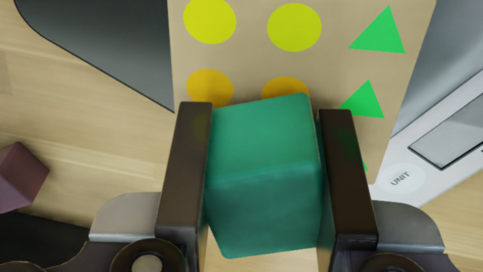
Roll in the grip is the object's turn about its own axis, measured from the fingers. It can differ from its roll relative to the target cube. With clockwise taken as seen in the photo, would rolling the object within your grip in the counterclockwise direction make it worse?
Yes
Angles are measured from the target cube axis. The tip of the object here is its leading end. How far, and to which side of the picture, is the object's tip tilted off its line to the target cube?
5° to the left
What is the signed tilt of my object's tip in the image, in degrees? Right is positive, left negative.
-5°
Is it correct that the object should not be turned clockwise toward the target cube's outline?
No
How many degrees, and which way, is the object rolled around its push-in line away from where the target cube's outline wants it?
17° counterclockwise.
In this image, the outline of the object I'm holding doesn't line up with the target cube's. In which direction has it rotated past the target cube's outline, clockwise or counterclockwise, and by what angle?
Counterclockwise, 17°.
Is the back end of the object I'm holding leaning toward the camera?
Yes.
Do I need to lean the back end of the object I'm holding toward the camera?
No.
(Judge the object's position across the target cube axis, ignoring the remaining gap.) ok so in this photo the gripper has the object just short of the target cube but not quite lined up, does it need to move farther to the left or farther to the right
farther to the right
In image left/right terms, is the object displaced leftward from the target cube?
Yes
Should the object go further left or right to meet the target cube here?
right
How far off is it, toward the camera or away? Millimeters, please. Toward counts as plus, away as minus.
-10 mm
